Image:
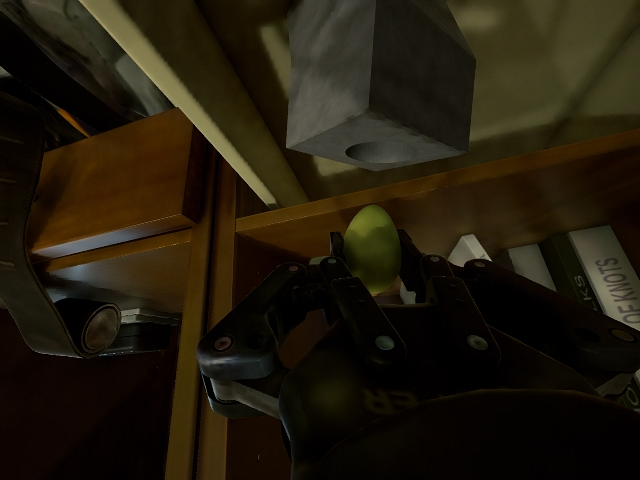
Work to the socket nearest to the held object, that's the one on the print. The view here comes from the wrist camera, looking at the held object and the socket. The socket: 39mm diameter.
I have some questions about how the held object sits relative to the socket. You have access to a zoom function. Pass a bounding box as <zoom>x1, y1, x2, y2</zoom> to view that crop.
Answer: <zoom>280, 120, 480, 320</zoom>
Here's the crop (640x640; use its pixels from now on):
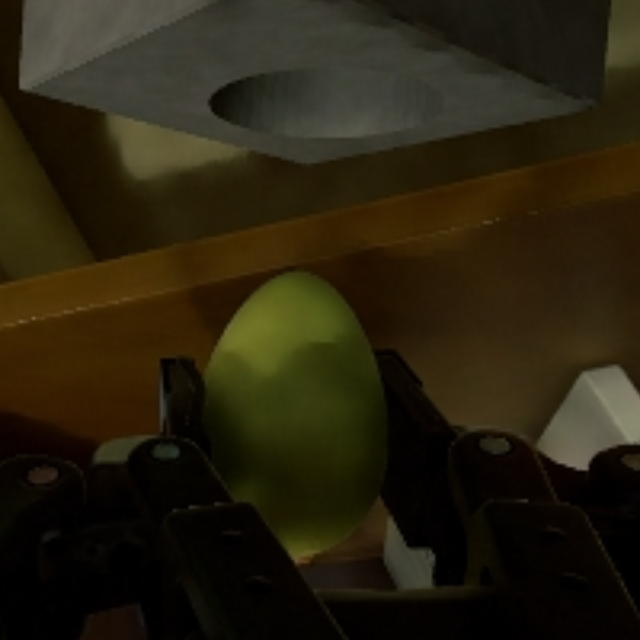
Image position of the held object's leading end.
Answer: (298, 271)
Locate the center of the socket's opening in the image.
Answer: (323, 107)
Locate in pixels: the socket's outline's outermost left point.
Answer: (209, 106)
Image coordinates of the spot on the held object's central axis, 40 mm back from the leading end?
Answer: (285, 481)
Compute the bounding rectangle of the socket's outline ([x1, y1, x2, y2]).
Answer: [209, 67, 445, 137]
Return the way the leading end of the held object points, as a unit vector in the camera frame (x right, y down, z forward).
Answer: [0.06, -1.00, -0.04]
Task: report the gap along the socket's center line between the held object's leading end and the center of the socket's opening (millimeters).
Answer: 26.4 mm
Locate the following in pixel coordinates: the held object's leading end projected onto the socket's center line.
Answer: (312, 263)
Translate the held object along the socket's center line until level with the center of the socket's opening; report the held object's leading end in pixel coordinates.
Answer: (309, 130)
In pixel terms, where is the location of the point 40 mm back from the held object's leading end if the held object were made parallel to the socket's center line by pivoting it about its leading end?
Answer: (283, 481)
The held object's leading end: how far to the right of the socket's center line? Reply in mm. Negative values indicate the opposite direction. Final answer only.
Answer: -2.2
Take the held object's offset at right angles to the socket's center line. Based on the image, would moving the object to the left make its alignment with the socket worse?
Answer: Yes
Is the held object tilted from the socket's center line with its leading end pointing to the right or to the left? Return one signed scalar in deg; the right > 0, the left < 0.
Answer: -0.5
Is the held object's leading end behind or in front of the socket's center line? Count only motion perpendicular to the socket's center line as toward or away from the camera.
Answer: Behind
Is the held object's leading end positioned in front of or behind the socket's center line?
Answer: Behind
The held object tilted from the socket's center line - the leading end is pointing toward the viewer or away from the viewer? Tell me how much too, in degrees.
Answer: 0.0°
